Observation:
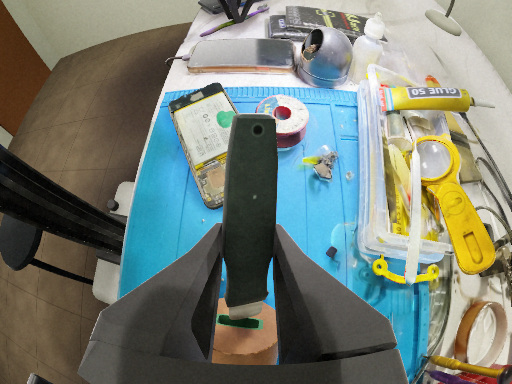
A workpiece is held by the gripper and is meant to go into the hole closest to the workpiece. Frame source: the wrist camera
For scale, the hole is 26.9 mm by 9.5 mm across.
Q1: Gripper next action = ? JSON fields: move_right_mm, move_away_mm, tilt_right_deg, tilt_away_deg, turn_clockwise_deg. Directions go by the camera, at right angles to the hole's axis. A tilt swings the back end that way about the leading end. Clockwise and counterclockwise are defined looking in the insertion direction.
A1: {"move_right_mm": -4.6, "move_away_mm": 1.4, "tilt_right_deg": 1, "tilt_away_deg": 11, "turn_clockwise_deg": 26}
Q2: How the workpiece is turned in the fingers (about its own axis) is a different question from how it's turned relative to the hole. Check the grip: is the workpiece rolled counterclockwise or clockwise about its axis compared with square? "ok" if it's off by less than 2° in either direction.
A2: counterclockwise
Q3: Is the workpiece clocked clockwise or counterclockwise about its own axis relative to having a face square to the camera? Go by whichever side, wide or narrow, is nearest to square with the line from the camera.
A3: counterclockwise
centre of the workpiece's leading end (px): (245, 317)
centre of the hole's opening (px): (238, 321)
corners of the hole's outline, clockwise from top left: (219, 314), (259, 319), (258, 329), (216, 323)
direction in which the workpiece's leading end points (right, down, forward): [-0.05, 0.92, 0.38]
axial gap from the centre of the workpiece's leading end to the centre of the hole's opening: 5 mm
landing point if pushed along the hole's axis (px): (245, 323)
